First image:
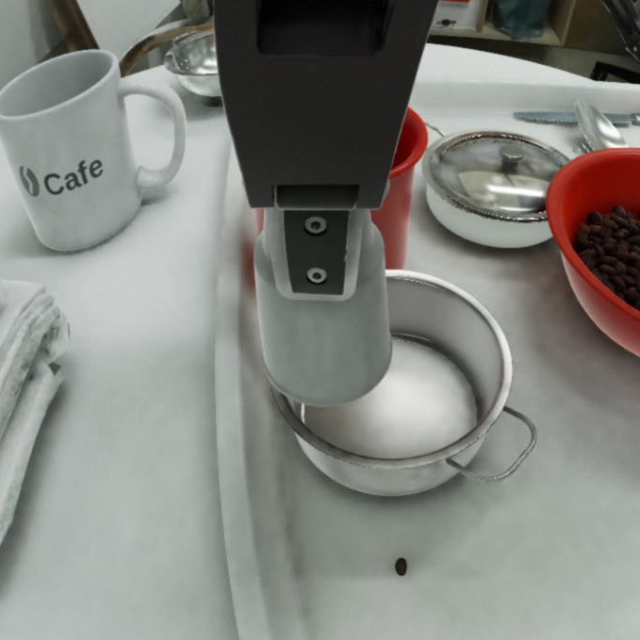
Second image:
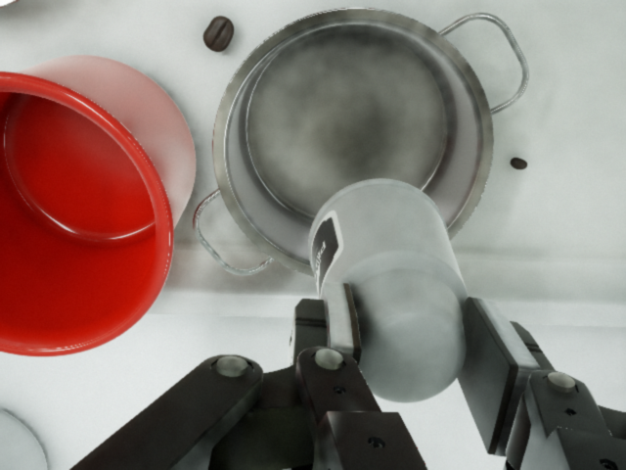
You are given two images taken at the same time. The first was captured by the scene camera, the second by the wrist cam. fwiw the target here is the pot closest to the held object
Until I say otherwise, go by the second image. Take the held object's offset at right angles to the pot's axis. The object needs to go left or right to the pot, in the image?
Left

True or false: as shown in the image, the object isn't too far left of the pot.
True
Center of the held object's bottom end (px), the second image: (377, 244)
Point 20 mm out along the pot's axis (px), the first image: (391, 323)
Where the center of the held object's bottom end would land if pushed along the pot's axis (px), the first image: (331, 383)
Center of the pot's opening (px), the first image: (390, 356)
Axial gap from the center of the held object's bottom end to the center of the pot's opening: 19.7 mm
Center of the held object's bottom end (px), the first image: (327, 351)
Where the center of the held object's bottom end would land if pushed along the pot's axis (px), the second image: (372, 222)

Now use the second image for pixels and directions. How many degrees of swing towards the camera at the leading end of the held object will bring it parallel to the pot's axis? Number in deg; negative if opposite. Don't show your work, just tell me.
0

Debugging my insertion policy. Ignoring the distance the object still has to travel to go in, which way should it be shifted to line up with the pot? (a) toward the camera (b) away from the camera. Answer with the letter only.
a
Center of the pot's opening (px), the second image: (352, 156)
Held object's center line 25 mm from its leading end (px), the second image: (386, 276)
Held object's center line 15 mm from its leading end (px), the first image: (324, 323)

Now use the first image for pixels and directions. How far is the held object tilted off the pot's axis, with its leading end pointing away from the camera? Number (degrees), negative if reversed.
0

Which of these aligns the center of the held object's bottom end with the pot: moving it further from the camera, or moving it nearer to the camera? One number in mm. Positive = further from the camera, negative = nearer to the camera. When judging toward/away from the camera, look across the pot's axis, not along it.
+11.4

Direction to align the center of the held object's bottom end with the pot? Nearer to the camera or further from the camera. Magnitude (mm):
Further, 11.4 mm
